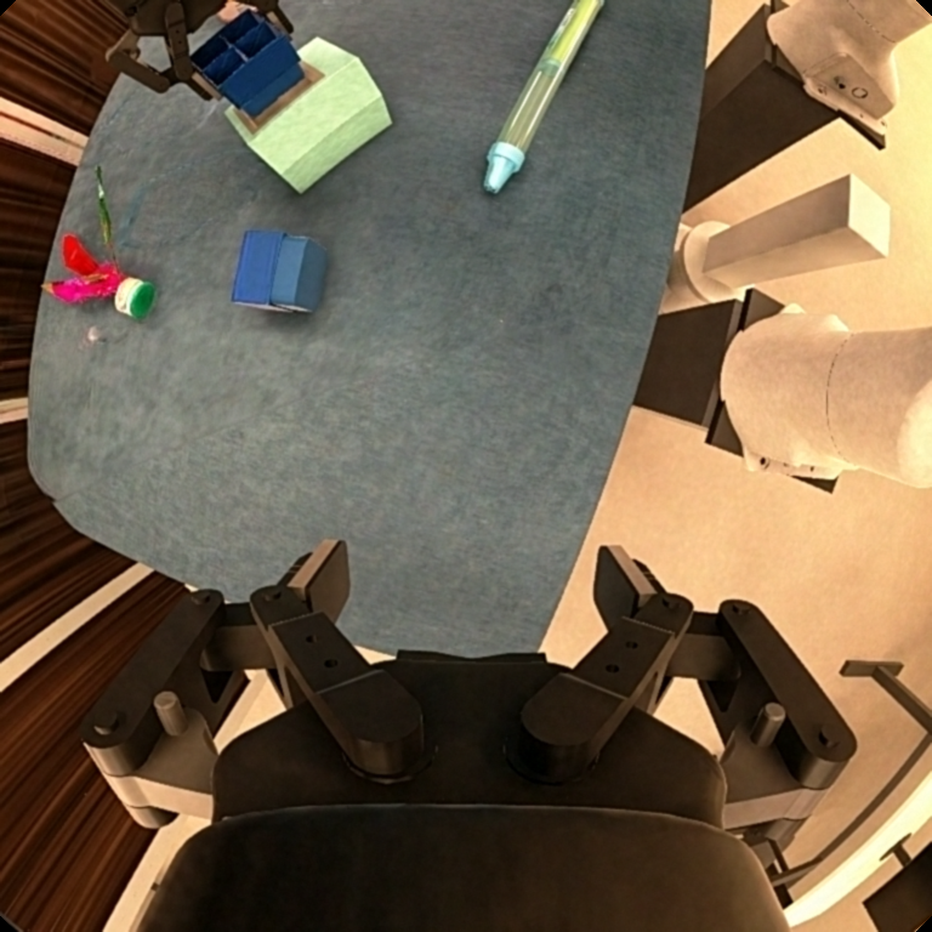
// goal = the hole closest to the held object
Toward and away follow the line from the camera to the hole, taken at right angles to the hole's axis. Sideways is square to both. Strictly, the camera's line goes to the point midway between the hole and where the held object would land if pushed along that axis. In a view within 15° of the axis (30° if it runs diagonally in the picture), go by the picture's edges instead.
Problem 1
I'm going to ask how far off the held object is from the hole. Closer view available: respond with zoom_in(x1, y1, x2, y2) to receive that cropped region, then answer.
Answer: zoom_in(190, 20, 340, 170)
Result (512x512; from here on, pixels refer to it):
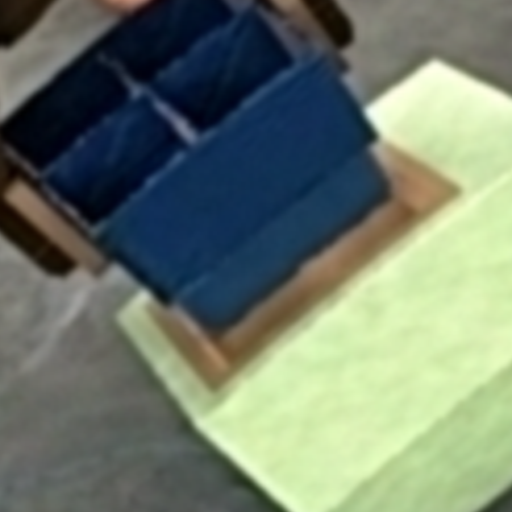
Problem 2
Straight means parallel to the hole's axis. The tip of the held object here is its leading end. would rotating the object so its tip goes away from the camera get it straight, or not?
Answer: no
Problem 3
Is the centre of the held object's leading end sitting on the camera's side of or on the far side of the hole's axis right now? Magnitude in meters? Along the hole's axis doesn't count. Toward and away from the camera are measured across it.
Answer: Hard to tell from this view: somewhere between 0.001 m to the camera's side and 0.012 m to the far side. I'd look again from closer, or from another side.
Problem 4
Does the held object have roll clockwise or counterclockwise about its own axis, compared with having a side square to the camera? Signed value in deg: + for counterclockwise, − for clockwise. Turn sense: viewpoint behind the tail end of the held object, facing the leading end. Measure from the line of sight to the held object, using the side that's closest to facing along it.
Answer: +4.2
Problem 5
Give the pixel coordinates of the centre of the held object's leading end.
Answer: (252, 212)
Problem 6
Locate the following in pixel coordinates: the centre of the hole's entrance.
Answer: (290, 248)
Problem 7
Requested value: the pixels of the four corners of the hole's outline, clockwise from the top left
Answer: (162, 297), (352, 142), (438, 199), (224, 371)
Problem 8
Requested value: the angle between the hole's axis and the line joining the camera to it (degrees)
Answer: 64.8°
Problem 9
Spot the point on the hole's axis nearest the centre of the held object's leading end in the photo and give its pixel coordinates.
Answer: (258, 213)
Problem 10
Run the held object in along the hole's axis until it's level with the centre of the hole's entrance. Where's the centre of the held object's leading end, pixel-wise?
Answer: (284, 246)
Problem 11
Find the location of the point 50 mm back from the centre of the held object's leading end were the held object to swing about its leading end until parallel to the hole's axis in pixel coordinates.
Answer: (138, 91)
